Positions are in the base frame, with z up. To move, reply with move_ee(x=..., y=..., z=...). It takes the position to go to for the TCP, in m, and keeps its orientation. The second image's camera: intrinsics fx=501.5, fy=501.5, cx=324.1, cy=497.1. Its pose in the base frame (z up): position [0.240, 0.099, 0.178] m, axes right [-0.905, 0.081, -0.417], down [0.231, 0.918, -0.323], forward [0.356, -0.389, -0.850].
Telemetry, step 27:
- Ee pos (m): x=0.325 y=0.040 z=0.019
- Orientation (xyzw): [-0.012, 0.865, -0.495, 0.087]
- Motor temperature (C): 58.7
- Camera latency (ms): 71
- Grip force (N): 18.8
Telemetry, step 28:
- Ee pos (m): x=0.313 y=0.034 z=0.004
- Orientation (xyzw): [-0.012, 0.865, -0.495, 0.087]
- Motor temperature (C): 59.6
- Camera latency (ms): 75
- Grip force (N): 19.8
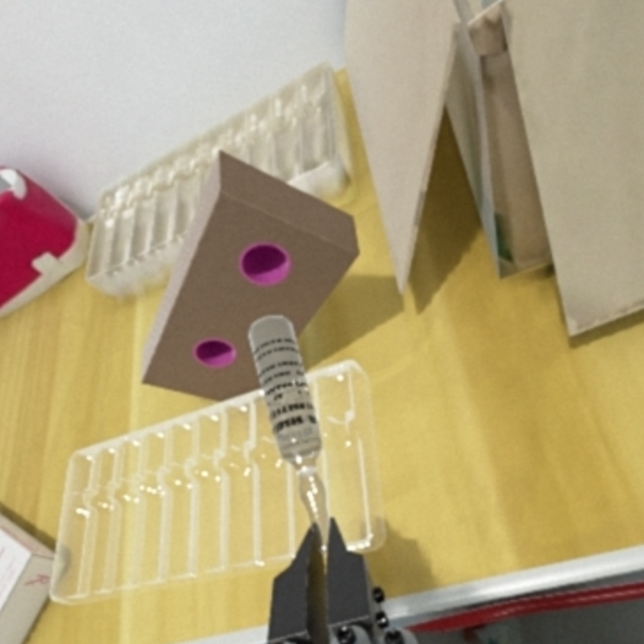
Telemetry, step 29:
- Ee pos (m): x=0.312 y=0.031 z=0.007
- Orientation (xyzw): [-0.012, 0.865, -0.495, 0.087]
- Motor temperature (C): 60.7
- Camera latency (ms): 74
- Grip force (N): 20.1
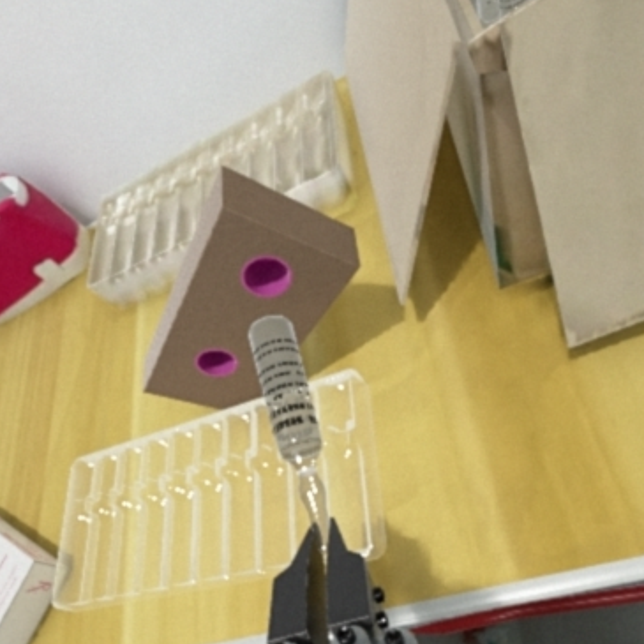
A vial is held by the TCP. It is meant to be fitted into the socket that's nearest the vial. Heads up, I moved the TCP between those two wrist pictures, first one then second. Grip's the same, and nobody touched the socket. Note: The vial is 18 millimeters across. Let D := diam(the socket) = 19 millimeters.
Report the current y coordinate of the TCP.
0.031 m
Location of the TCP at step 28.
x=0.313 y=0.034 z=0.004
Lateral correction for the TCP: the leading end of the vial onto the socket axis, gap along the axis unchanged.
move_ee(x=0.310, y=0.031, z=0.009)
